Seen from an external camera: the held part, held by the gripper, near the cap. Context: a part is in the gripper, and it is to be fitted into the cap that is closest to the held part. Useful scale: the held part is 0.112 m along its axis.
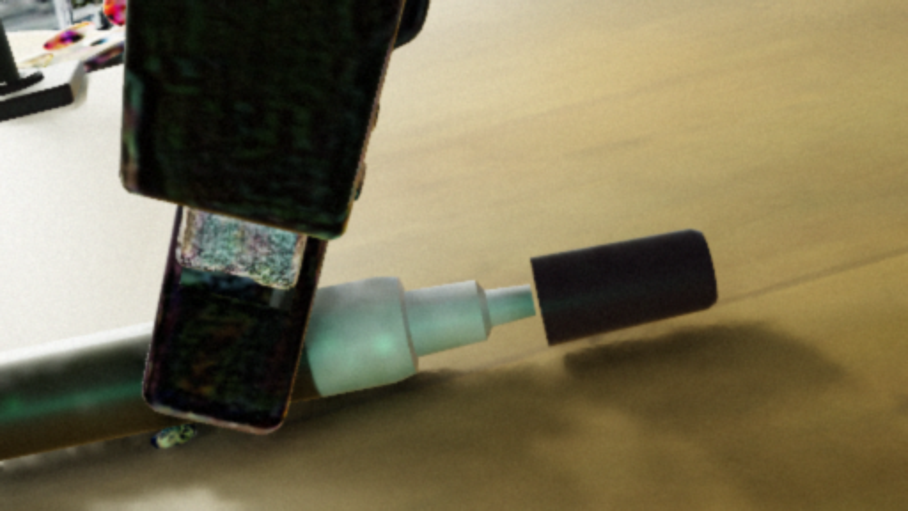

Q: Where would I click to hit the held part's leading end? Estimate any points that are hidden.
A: (532, 300)
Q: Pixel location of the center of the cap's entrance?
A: (539, 302)
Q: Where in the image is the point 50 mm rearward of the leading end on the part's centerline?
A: (226, 361)
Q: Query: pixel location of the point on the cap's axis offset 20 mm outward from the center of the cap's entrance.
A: (415, 328)
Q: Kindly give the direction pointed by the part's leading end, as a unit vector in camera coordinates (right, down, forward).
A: [0.98, -0.20, -0.03]
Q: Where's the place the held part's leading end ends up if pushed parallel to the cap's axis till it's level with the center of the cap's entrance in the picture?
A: (538, 298)
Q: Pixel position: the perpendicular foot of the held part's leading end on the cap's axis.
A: (533, 303)
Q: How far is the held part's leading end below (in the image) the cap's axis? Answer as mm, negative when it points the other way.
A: -0.6
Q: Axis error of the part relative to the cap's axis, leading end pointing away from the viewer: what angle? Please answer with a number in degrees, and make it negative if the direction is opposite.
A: 0.8
